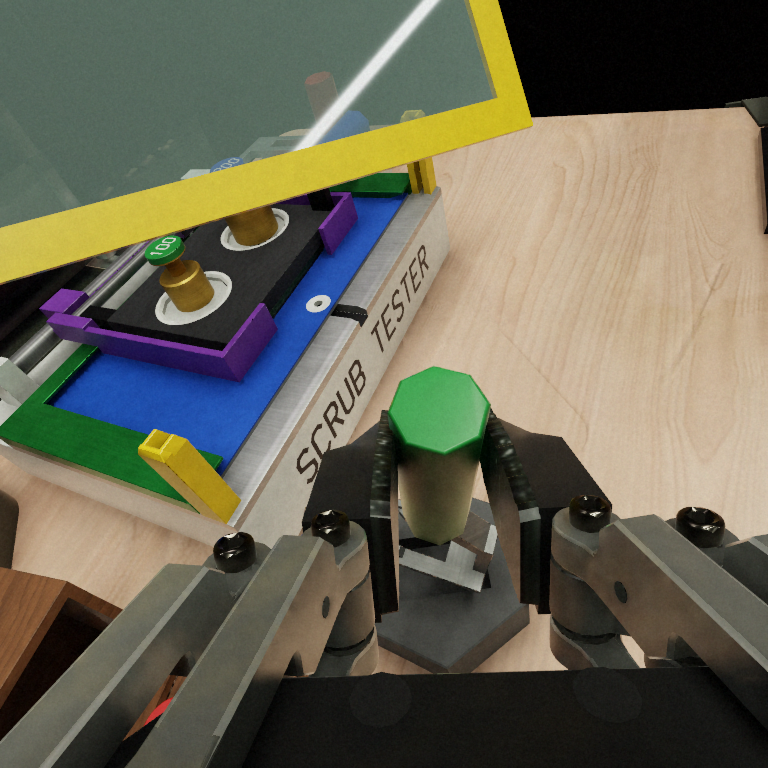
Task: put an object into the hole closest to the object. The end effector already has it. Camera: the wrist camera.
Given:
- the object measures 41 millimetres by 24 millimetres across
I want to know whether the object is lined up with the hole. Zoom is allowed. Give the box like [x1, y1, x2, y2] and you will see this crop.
[250, 280, 710, 740]
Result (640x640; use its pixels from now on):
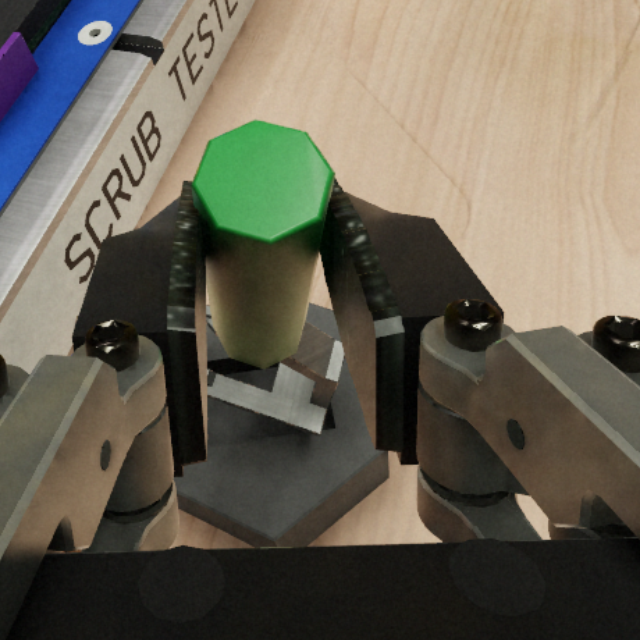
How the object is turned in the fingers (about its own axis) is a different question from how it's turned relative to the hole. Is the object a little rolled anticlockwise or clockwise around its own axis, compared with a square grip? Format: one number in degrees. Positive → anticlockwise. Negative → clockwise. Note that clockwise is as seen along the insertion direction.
-21
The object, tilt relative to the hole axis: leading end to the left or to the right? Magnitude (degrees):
left, 5°
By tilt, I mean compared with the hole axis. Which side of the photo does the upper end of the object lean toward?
The right.
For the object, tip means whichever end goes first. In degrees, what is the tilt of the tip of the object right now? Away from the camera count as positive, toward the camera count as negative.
+12°
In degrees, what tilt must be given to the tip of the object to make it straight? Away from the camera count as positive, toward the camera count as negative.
-12°
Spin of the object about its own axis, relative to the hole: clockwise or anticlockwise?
clockwise
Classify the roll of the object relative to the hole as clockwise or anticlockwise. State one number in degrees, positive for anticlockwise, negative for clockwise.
-24
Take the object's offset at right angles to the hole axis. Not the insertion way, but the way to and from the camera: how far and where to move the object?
1.1 mm farther from the camera
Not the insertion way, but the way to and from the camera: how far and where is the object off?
1.1 mm too close to the camera
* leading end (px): (259, 369)
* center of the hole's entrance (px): (256, 394)
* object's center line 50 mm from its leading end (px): (261, 314)
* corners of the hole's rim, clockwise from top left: (185, 364), (320, 344), (335, 428), (190, 447)
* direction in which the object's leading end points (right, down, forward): [0.08, 0.52, 0.85]
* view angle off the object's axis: 14°
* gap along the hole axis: 18.0 mm
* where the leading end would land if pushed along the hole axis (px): (268, 394)
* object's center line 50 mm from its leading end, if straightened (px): (228, 281)
